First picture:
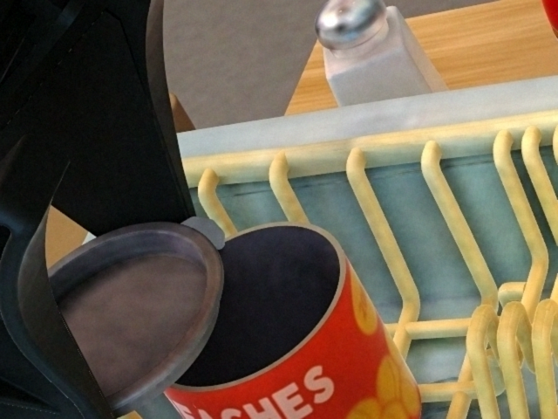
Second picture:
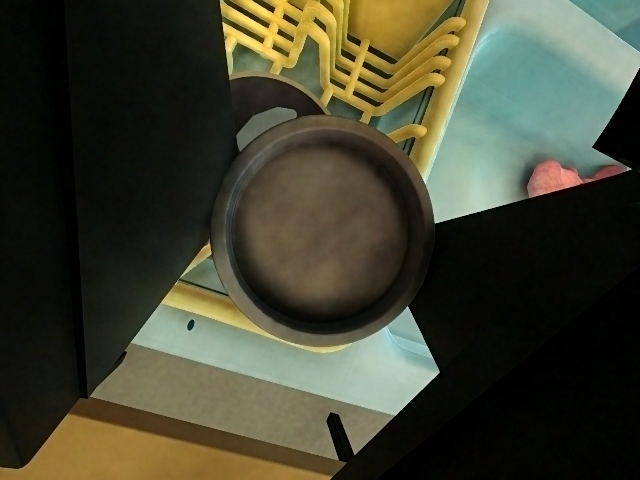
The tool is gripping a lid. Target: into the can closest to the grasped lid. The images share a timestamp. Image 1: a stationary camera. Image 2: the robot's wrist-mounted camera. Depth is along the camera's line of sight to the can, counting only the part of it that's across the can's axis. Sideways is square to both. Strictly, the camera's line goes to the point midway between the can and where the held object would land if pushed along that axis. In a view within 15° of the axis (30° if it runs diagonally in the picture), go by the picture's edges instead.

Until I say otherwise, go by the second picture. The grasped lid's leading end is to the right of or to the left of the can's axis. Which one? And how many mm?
19.0 mm right

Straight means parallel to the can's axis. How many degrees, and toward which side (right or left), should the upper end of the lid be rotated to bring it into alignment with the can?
2° to the left

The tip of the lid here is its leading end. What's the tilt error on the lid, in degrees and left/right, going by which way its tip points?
2° left

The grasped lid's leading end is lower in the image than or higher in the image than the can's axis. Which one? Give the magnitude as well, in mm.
26.1 mm lower

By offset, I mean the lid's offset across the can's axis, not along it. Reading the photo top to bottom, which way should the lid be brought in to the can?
Toward the top
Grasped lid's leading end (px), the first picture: [119, 336]
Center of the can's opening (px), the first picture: [241, 303]
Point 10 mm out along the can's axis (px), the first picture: [225, 278]
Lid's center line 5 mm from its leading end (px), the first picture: [110, 324]
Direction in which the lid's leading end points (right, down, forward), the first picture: [0.42, 0.69, 0.60]
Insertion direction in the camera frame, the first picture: [0.42, 0.70, 0.57]
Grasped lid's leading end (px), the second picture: [326, 232]
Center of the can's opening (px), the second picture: [263, 160]
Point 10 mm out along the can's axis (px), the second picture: [263, 153]
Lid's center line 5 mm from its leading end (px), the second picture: [330, 233]
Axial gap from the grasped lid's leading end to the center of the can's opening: 19.4 mm
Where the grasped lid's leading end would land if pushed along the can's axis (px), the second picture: [314, 231]
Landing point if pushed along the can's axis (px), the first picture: [154, 385]
